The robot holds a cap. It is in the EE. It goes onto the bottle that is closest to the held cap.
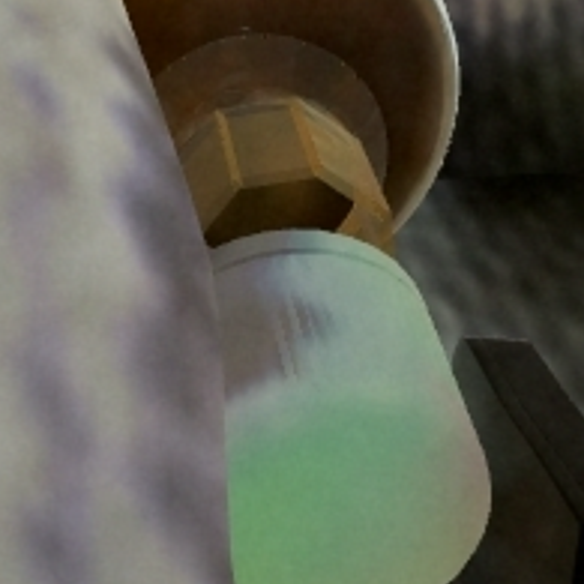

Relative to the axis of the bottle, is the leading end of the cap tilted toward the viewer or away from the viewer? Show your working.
If it were straight, the cap would be seen about 30° from end-on
It's seen about 42° from end-on
Its tail end leans 42 - 30 = 12° away from the viewer, so its leading end points toward the viewer
Answer: toward

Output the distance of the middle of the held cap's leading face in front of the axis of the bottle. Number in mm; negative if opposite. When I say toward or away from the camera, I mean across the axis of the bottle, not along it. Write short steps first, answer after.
Leading end at (278, 351), bottle at (289, 268)
Gap along the axis ≈ 23.2 mm
Pushed straight on, it lands at (254, 249)
Its miss has a component of 26.0 px toward the viewer
Scale that way ≈ 7.97 px/mm
Offset = 26.0 / 7.97 = 3.3 mm
Answer: +3.3

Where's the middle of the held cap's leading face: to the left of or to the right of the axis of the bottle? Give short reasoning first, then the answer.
Leading end at (278, 351), bottle at (289, 268)
Gap along the axis ≈ 23.2 mm
Pushed straight on, it lands at (254, 249)
Its miss has a component of 29.2 px to the left
Scale that way ≈ 8.89 px/mm
Offset = 29.2 / 8.89 = 3.3 mm
Answer: left

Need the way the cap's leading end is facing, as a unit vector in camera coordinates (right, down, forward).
[-0.04, -0.53, 0.85]

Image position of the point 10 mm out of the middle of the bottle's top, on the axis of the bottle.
(300, 309)

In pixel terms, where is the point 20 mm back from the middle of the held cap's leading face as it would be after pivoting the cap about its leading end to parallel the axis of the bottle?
(304, 461)

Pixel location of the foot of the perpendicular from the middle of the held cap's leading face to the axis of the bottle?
(317, 371)
